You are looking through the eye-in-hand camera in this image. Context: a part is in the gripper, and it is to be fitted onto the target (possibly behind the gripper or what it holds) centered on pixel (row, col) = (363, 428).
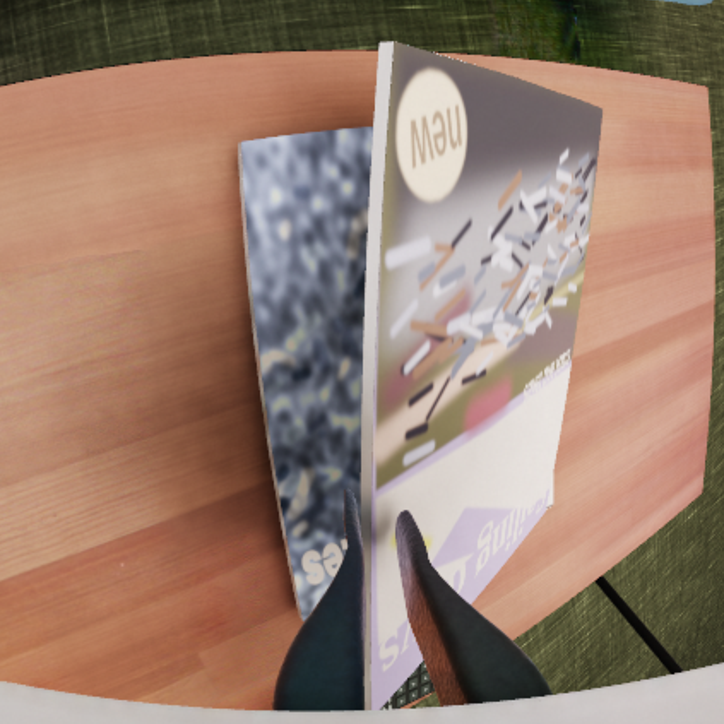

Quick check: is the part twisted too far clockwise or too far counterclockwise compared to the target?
clockwise
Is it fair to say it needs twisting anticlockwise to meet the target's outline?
Yes
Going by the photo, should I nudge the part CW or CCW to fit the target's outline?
Nudge it 2.0° CCW.
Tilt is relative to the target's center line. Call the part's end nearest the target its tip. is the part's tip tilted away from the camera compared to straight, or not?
no
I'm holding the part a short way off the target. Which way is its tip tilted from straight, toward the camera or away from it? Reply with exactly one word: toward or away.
toward
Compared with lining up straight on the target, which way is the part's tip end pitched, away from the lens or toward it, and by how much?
Toward the lens, 23.0°
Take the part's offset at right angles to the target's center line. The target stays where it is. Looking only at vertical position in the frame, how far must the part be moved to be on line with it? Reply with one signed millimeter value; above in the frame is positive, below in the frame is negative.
-2 mm
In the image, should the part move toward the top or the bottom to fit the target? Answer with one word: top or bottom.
bottom
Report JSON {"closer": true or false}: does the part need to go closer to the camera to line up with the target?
{"closer": false}
